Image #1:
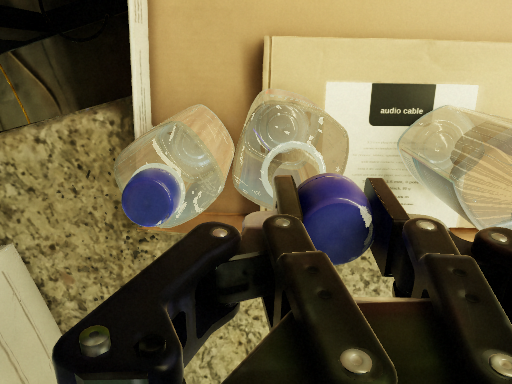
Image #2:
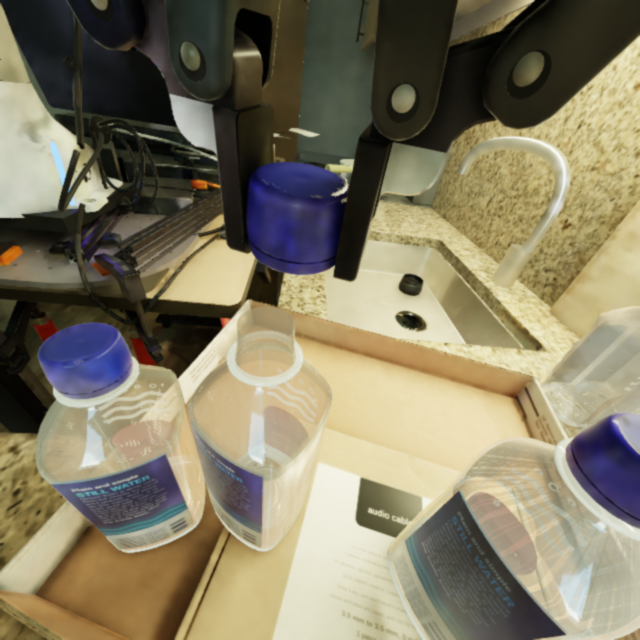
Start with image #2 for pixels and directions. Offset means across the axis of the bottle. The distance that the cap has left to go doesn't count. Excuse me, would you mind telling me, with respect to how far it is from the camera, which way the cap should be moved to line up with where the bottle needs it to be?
Farther from the camera
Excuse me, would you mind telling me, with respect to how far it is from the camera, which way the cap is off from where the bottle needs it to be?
Too near the camera
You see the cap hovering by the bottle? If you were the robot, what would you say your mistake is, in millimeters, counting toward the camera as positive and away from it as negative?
+3 mm
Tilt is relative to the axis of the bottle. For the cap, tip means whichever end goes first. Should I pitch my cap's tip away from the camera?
No.
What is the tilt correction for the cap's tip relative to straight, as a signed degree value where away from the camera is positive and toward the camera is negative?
-9°
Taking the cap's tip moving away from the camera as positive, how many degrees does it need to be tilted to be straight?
-9°
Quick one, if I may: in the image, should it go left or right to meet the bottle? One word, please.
left
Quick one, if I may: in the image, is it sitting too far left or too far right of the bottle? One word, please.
right
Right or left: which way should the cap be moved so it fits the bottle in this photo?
left
